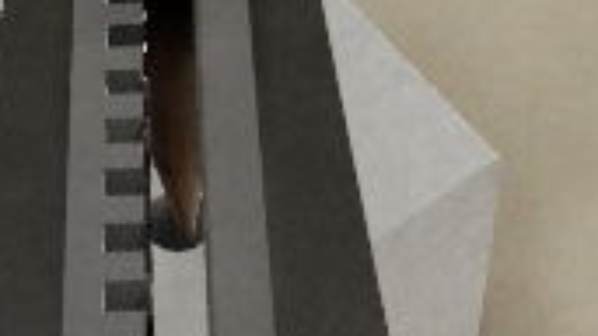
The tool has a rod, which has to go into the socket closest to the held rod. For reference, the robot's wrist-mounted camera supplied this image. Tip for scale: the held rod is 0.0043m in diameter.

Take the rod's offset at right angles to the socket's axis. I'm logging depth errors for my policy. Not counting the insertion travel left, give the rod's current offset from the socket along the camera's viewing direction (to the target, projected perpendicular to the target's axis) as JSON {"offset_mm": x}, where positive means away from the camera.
{"offset_mm": -1.6}

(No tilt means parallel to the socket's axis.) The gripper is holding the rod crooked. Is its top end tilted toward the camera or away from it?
toward

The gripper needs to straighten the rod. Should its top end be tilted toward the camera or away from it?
away

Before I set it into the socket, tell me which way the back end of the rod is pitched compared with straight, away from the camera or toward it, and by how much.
Toward the camera by 4°

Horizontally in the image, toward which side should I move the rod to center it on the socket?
The left.
